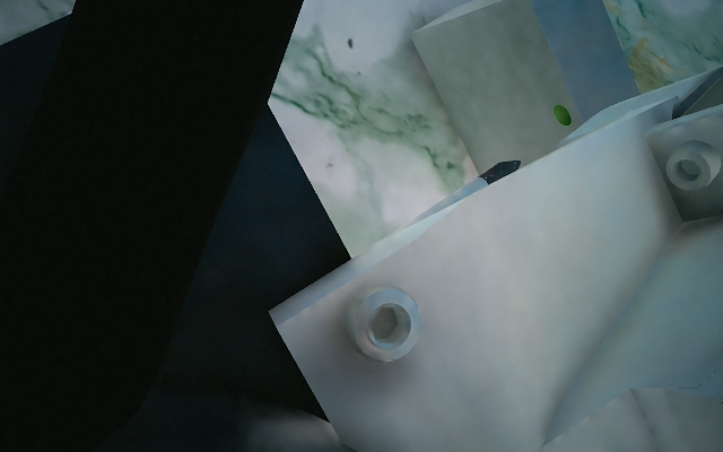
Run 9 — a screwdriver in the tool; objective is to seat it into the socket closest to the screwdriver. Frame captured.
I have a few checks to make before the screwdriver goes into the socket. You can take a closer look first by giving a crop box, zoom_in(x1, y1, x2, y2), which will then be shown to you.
zoom_in(410, 10, 600, 200)
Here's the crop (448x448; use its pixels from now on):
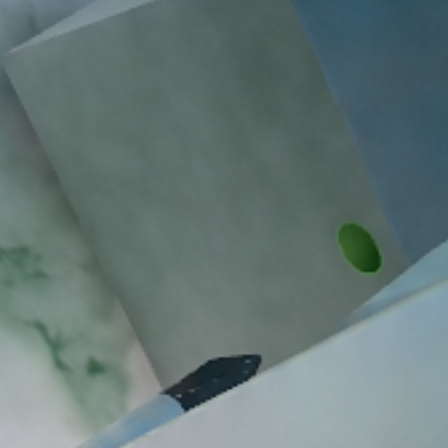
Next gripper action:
Swing the screwdriver's tail end 10.4° away from the camera, pivoting on its leading end. Shift the screwdriver 4.0 mm up in the image and 0.6 mm away from the camera. Then push it straight in.
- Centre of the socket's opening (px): (359, 248)
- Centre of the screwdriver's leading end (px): (258, 357)
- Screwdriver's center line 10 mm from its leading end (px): (200, 396)
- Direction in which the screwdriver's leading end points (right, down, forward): [0.76, -0.48, 0.43]
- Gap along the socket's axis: 19.6 mm
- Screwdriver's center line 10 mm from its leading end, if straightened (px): (194, 402)
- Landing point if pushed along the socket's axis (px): (381, 274)
